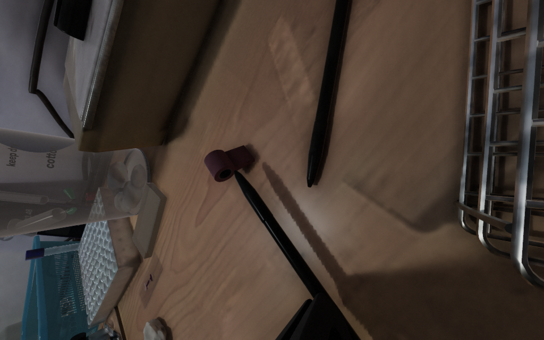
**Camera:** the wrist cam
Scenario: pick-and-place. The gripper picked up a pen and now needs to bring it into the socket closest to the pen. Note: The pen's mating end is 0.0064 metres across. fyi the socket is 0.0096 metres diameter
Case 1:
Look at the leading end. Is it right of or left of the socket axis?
Right
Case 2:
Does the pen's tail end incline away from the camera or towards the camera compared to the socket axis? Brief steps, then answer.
If it were straight, the pen would be seen about 57° from end-on
It's seen about 62° from end-on
Its tail end leans 62 - 57 = 5° away from the camera, so its leading end points towards the camera
Answer: Away
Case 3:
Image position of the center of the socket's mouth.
x=225, y=173
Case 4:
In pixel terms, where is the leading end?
x=234, y=170
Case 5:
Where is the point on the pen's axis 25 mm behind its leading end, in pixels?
x=254, y=198
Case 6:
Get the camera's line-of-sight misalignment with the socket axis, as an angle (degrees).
57
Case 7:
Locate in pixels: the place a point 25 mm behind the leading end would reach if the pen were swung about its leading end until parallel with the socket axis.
x=253, y=197
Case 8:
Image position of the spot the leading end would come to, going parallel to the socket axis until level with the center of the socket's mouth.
x=231, y=166
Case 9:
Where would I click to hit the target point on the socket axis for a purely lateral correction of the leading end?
x=228, y=178
